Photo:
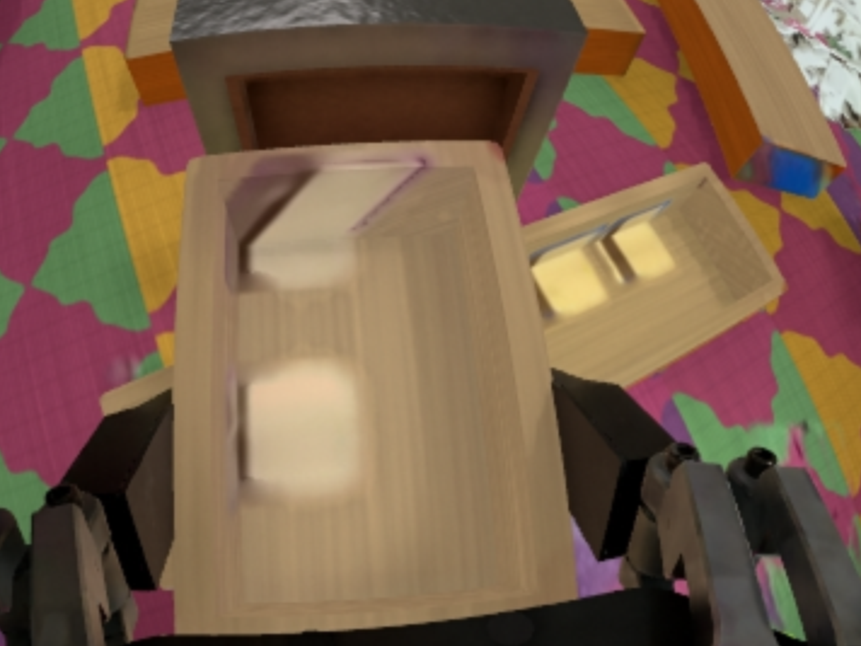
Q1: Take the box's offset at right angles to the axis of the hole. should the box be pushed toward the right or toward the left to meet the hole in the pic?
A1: toward the right
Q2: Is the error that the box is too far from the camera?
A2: No
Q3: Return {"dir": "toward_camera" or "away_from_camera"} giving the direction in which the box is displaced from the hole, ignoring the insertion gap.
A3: {"dir": "toward_camera"}
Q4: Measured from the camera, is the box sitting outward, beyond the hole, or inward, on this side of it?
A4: Inward
